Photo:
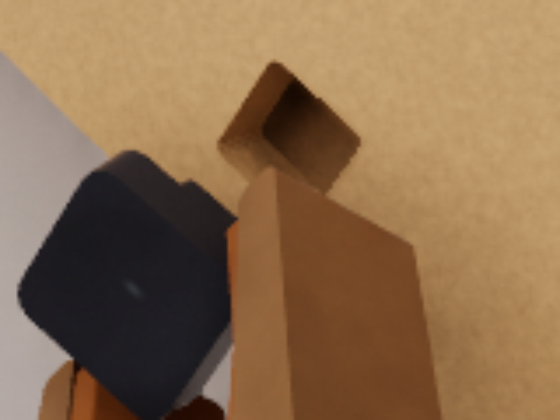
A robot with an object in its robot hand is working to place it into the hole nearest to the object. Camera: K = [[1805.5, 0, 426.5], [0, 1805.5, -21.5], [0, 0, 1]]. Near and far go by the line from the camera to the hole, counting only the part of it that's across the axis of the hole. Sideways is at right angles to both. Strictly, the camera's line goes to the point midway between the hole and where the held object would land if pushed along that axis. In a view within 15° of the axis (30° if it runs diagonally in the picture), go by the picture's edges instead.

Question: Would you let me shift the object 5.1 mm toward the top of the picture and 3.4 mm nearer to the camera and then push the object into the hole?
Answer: Not yet. Swing the object's rear end 4 degrees toward the top of the picture and 4 degrees further from the camera, pivoting on its leading end. Then make that move, and guide it straight in.
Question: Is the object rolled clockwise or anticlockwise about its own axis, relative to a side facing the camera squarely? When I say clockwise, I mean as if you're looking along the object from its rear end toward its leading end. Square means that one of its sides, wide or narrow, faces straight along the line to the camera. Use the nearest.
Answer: anticlockwise
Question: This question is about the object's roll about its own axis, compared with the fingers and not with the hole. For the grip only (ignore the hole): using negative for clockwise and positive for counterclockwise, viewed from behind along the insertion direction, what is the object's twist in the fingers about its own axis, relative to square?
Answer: 11°
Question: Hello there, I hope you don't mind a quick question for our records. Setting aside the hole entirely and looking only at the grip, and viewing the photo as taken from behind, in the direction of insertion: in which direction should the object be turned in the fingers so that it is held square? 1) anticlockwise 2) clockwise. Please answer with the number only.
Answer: 2
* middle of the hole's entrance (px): (286, 144)
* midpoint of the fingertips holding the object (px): (223, 321)
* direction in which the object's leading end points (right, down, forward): [0.39, -0.18, 0.90]
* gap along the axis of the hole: 11.5 mm
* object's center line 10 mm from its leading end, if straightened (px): (125, 283)
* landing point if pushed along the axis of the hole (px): (280, 212)
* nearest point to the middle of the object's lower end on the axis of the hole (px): (208, 175)
